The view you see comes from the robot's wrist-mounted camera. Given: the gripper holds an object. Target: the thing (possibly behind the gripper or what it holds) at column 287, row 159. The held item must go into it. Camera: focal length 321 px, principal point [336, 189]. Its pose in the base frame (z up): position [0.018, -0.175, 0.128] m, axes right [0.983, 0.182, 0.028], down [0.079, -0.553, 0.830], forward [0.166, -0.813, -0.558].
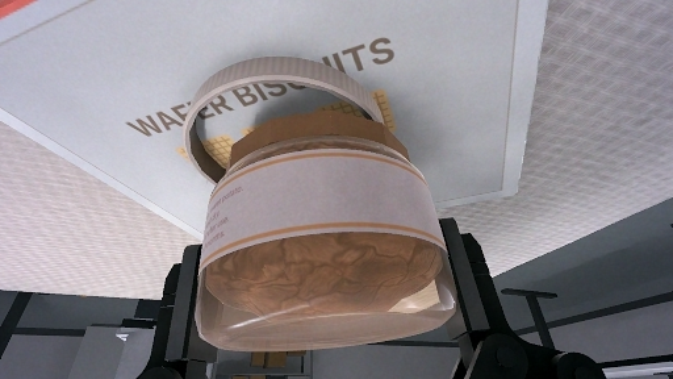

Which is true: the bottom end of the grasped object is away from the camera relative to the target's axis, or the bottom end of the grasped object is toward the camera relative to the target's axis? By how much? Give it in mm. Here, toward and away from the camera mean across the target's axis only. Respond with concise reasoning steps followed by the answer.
Leading end at [318, 175], target at [287, 159]
Gap along the axis ≈ 5.2 mm
Pushed straight in, it lands at [318, 165]
Its miss has a component of 5.5 px away from the camera
Scale that way ≈ 1.47 px/mm
Offset = 5.5 / 1.47 = 3.7 mm
Final answer: Away, 3.7 mm

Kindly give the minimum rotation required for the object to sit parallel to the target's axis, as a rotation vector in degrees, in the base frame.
[-2, -4, 0]

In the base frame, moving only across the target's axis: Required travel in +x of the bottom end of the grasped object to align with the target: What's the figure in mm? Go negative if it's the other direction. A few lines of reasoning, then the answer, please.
Move right ≈ -13.2 mm, along [1.00, 0.07, 0.00]
Move away from the camera ≈ -3.7 mm, along [0.07, -1.00, 0.00]
x: -13.2 × 1.0 + -3.7 × 0.07 = -13.5 mm
Final answer: -13.5

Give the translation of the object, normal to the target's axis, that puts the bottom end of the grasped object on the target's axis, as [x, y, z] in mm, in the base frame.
[-13.4, 2.8, 0.0]

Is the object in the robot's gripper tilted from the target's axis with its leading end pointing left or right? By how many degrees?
Left, 4 degrees

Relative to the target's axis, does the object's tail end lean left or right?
Right

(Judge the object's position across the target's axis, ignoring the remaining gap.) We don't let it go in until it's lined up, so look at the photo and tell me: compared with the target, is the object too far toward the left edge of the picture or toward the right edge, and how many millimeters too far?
Toward the right edge, 13.2 mm

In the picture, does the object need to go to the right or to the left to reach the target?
It needs to go to the left.

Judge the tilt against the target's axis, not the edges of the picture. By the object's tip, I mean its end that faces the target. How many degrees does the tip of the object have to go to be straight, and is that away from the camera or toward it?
2°, away from the camera

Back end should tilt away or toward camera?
toward

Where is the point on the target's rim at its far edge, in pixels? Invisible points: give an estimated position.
[289, 206]

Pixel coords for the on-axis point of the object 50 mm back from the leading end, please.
[327, 295]

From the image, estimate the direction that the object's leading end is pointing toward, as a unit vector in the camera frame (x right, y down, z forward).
[-0.09, -0.85, 0.52]

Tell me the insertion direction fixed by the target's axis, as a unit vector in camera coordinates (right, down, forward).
[-0.03, -0.83, 0.56]

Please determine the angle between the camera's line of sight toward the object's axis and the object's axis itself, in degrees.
56 degrees
